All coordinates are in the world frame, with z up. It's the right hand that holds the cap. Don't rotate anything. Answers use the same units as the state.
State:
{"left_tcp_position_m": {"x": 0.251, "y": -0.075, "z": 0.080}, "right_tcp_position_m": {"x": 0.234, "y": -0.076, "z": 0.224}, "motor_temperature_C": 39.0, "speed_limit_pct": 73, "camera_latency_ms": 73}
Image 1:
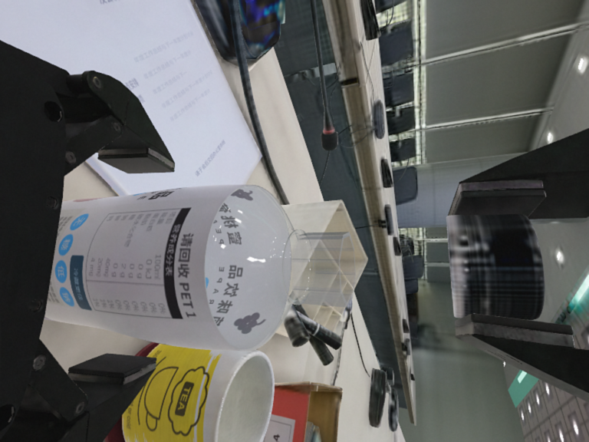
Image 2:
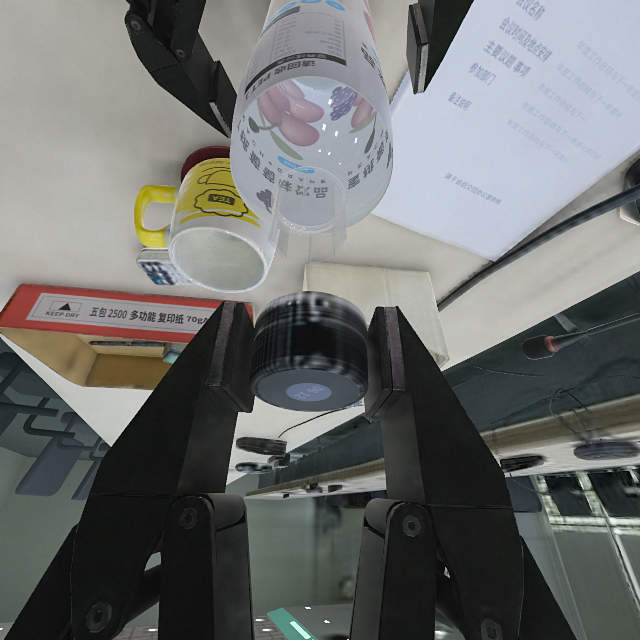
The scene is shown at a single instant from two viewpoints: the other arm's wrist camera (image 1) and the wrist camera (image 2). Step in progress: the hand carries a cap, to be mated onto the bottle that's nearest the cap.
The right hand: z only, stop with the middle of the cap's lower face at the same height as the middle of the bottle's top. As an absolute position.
{"x": 0.234, "y": -0.076, "z": 0.192}
